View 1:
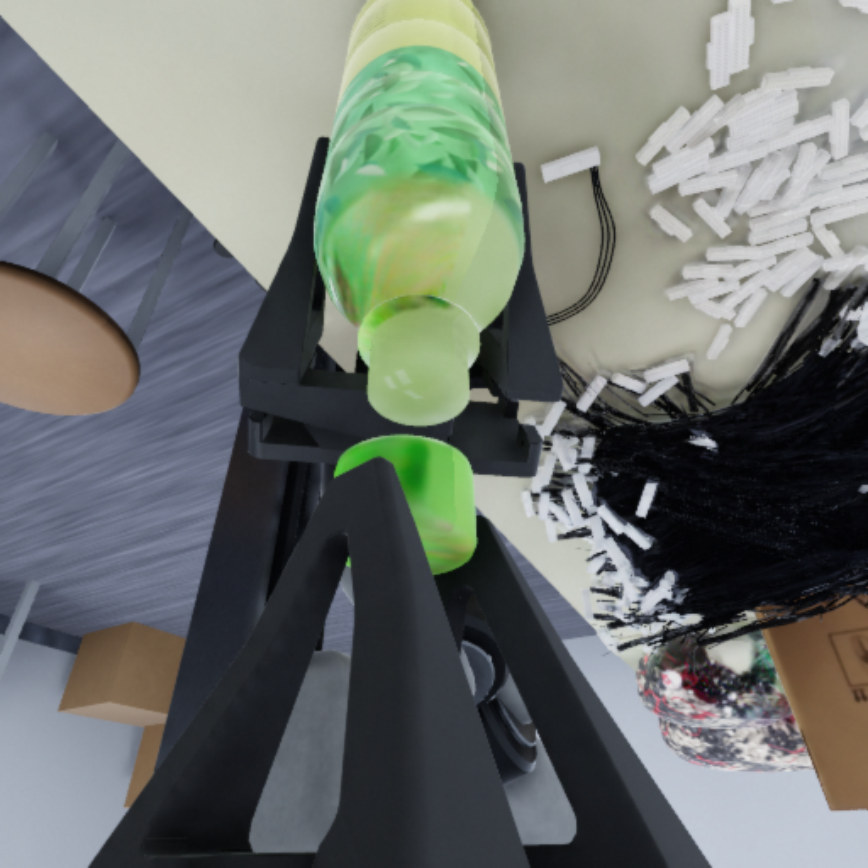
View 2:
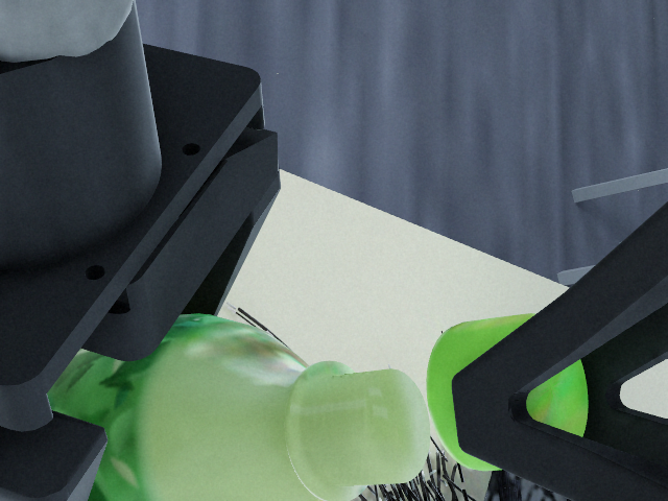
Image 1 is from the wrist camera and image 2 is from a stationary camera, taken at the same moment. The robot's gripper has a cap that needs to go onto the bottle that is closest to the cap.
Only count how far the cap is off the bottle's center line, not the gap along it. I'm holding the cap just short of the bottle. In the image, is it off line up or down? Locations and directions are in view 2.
up

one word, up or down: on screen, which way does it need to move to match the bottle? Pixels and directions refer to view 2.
down

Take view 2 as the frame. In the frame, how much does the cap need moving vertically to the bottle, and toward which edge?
4.2 mm, toward the bottom edge
